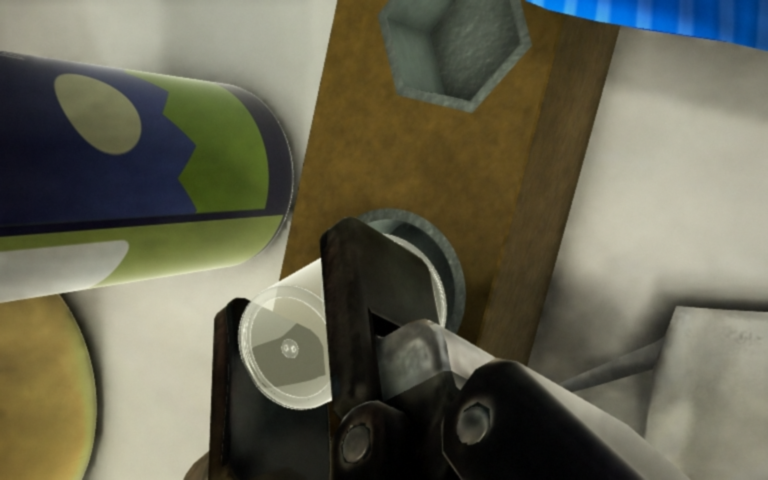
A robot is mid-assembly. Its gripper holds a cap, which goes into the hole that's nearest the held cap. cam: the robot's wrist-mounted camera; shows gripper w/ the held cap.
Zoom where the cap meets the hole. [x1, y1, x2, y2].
[220, 130, 510, 420]
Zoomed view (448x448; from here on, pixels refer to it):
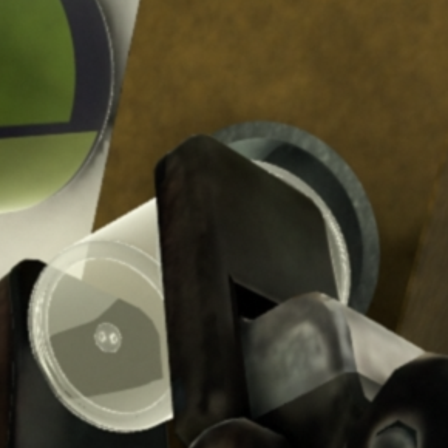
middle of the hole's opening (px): [262, 247]
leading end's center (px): [251, 265]
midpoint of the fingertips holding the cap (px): [154, 239]
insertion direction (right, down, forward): [0.47, -0.07, 0.88]
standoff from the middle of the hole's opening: 5 mm
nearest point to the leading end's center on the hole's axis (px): [245, 251]
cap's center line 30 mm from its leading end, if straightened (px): [118, 303]
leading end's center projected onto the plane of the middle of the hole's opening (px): [268, 260]
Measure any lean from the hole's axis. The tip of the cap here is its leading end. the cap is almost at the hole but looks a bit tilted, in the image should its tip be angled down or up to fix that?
its tip should be angled down.
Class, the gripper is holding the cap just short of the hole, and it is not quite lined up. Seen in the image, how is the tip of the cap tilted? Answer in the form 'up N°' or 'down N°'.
up 6°
